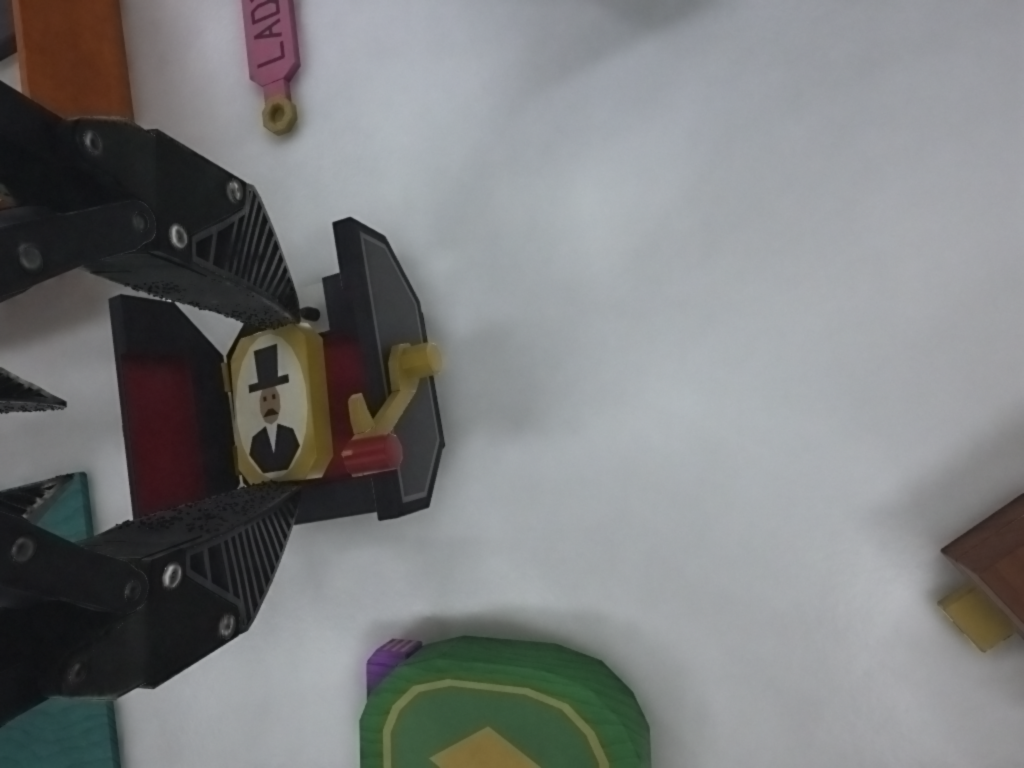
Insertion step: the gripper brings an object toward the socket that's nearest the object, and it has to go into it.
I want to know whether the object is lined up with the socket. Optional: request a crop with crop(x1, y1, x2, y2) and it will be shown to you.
crop(190, 200, 470, 480)
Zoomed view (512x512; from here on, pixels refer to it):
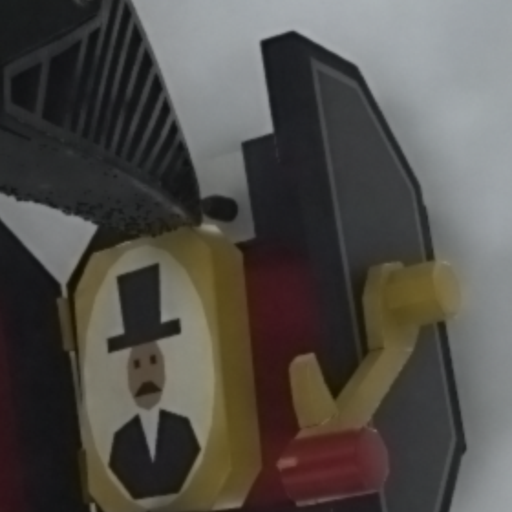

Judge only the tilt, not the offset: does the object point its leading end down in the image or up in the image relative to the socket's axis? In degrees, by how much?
1° up

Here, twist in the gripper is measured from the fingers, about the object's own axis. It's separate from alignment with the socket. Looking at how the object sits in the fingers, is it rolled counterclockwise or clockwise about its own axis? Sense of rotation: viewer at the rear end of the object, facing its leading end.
counterclockwise

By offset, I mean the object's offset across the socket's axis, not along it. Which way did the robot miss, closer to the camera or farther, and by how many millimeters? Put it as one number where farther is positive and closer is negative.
-2 mm

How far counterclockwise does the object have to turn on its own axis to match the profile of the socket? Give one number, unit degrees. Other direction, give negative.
+2

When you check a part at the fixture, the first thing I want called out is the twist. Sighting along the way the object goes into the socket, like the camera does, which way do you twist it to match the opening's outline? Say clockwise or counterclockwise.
counterclockwise

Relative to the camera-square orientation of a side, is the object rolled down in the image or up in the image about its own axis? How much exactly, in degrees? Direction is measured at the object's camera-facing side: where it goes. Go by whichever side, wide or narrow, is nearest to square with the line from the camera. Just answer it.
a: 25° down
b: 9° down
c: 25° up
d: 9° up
d

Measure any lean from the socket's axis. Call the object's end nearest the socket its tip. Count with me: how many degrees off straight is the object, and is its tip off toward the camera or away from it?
14 degrees, toward the camera.

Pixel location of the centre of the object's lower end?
[181, 375]

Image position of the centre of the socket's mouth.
[238, 383]

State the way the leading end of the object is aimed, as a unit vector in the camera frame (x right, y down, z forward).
[0.54, 0.03, 0.84]

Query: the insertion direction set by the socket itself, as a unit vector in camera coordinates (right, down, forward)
[0.32, 0.04, 0.94]

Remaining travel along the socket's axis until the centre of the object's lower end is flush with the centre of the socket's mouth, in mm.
19 mm

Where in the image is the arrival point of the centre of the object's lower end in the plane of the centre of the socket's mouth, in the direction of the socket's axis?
[246, 377]

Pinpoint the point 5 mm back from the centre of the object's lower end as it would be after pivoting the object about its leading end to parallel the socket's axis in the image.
[161, 375]
